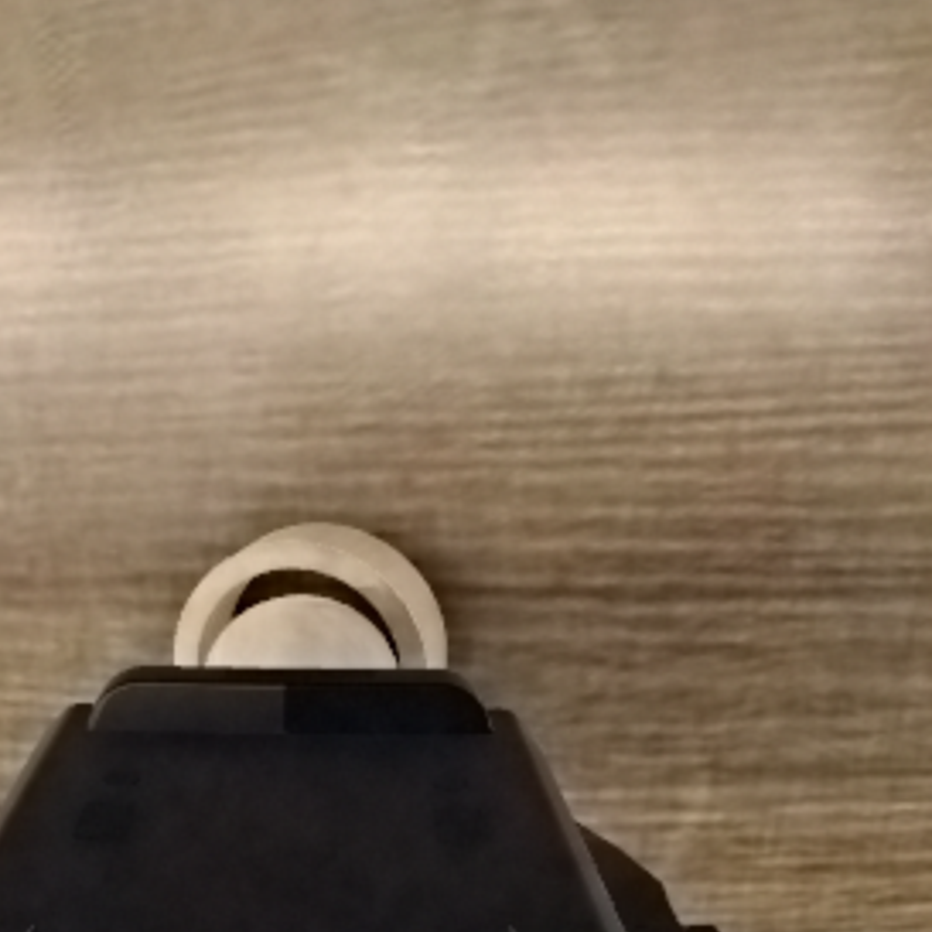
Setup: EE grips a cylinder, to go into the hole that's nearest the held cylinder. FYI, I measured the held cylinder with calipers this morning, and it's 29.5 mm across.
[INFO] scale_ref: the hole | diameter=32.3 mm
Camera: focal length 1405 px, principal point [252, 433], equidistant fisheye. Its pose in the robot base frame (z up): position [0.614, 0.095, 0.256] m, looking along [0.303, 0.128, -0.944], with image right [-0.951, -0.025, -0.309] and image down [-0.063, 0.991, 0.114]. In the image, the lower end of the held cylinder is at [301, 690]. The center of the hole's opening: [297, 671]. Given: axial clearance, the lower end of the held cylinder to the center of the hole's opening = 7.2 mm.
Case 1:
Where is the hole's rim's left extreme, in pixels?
[197, 662]
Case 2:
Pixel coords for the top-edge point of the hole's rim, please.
[298, 568]
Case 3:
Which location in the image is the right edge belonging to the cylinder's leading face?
[400, 691]
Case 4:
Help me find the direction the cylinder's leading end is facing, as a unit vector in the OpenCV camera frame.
[0.04, -0.10, 0.99]
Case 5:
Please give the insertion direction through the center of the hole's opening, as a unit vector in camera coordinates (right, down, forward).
[0.31, -0.11, 0.94]
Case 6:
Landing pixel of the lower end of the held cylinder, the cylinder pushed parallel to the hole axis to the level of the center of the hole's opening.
[314, 677]
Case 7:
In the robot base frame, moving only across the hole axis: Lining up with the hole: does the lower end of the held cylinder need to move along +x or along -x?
+x
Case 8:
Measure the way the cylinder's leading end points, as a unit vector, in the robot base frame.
[0.27, 0.03, -0.96]
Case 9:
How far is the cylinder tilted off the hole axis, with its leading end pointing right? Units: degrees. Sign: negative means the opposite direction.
-16
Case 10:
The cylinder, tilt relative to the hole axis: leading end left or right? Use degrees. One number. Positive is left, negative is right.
16
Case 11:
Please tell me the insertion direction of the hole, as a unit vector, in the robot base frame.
[0.00, 0.00, -1.00]
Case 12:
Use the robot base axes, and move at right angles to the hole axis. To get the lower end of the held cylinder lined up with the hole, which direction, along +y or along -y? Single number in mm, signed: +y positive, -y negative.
-0.7
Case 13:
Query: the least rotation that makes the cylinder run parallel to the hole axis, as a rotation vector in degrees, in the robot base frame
[-1, 16, 0]
